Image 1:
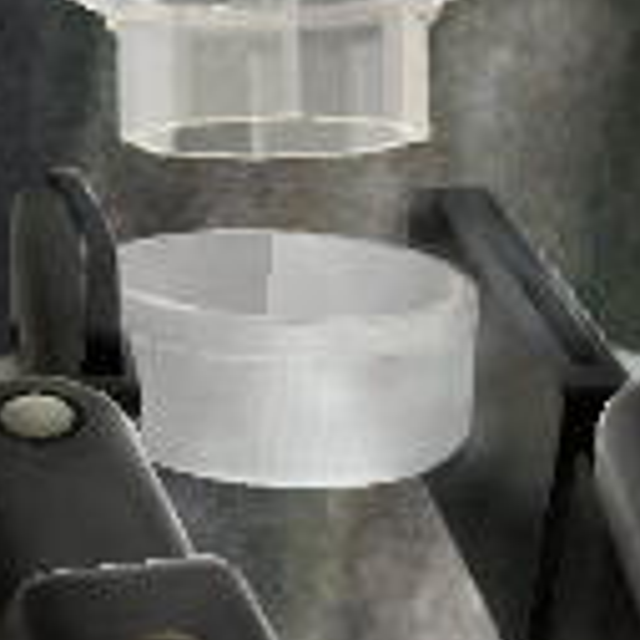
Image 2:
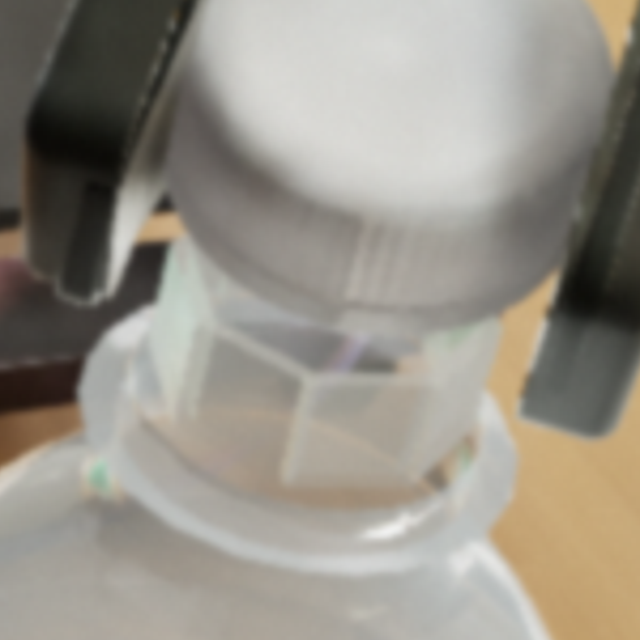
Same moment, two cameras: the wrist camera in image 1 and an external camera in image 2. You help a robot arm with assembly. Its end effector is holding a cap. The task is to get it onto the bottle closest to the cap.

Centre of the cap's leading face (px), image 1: (282, 271)
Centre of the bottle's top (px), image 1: (275, 138)
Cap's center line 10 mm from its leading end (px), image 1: (277, 401)
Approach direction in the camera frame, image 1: [0.00, -0.99, 0.16]
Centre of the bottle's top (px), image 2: (338, 286)
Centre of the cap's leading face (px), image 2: (375, 163)
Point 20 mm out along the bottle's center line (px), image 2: (403, 37)
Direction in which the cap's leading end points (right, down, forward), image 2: [-0.16, 0.70, 0.69]
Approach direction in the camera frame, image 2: [-0.23, 0.87, 0.43]
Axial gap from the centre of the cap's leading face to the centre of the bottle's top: 10.1 mm
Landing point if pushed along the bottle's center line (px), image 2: (342, 285)
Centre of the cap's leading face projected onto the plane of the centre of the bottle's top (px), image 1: (279, 138)
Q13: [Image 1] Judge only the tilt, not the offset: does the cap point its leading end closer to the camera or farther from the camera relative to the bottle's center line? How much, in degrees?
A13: Closer, 18.2°
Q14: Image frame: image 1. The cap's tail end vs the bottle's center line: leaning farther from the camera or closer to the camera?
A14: Farther
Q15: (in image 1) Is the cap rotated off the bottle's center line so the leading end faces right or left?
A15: Right
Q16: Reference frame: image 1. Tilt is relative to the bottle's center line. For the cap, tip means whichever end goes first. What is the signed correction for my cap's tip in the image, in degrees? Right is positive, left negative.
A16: -3.7°
